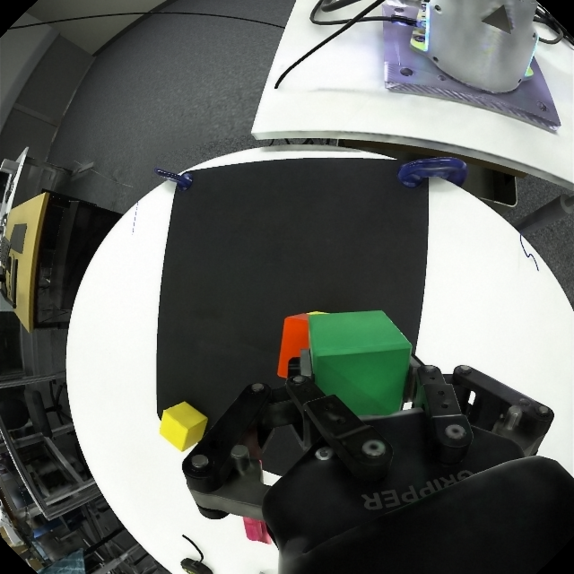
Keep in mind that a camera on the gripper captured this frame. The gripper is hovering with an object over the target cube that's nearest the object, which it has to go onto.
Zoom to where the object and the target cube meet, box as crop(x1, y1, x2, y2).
crop(210, 170, 490, 450)
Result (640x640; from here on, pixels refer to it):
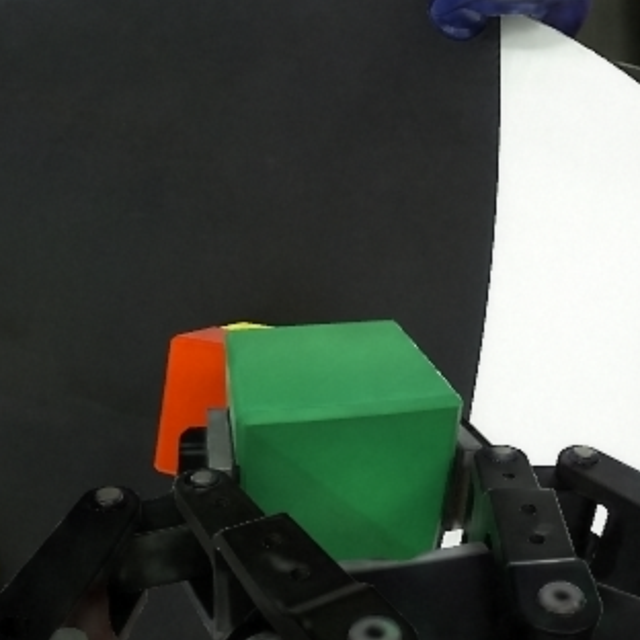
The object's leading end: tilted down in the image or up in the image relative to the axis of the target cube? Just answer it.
Up
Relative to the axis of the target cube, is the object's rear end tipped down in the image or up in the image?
Down
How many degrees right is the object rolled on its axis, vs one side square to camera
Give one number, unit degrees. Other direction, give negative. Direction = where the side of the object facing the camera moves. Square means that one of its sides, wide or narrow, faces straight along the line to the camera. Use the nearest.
20.1
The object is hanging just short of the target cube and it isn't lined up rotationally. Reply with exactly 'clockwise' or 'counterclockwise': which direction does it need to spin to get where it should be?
clockwise
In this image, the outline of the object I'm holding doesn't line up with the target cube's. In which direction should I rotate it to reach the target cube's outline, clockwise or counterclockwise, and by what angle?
Clockwise, 7.9°.
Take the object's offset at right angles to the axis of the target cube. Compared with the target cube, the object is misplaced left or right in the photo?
Right
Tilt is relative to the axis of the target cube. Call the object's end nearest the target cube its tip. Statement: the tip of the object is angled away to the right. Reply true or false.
false
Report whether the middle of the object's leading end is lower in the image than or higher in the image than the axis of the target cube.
Higher
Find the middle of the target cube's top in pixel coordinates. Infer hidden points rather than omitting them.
[229, 419]
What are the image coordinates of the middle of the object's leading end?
[310, 400]
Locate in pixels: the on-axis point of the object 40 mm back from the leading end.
[340, 480]
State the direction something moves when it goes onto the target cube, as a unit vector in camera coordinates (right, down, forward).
[0.34, 0.04, 0.94]
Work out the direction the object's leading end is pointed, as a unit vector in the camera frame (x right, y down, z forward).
[0.02, -0.27, 0.96]
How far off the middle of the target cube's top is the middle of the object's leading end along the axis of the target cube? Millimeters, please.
17 mm
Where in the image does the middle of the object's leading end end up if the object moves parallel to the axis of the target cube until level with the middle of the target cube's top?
[317, 391]
